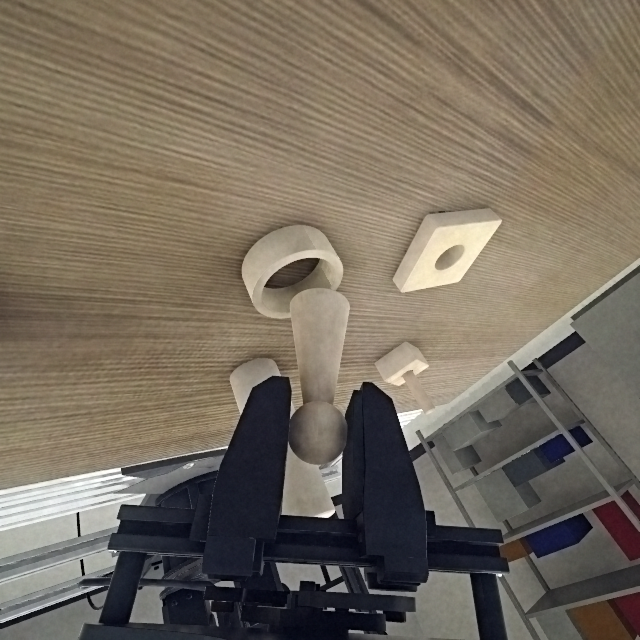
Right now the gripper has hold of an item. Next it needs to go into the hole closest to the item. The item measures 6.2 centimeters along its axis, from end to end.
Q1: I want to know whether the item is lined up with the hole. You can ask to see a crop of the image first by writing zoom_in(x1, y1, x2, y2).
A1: zoom_in(240, 230, 530, 520)
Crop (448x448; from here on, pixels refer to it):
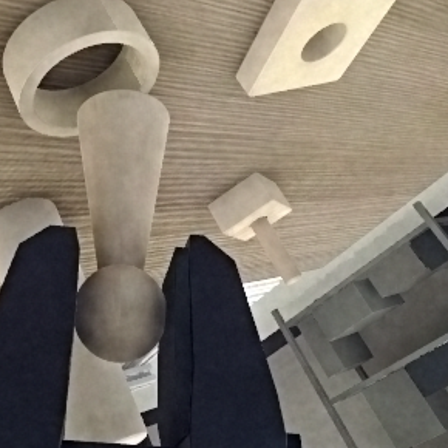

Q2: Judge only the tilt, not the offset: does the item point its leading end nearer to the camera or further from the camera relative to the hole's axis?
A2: Further

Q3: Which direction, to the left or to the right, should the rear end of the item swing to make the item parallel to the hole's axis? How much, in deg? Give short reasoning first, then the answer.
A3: Leading end at (123, 119)
50 mm back along its center line: (120, 302)
If it were straight, that would be at (212, 288)
The difference has a component of 87.1 px to the left
At about 4.64 px/mm, that's 87.1 / 4.64 = 18.8 mm
Its rear end leans asin(18.8 / 50) = 22° that way, so its leading end points to the right
So: 22° right

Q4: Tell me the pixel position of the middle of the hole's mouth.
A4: (92, 88)

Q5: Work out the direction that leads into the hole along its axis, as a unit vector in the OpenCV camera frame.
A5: [-0.39, -0.76, 0.52]

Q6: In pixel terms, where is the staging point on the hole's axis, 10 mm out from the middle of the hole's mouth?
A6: (105, 116)

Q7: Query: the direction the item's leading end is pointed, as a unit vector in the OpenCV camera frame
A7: [0.01, -0.80, 0.60]

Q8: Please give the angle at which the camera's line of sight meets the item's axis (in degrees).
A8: 51

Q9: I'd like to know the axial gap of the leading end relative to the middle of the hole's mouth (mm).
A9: 13.0

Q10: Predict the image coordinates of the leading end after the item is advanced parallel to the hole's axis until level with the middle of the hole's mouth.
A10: (104, 83)
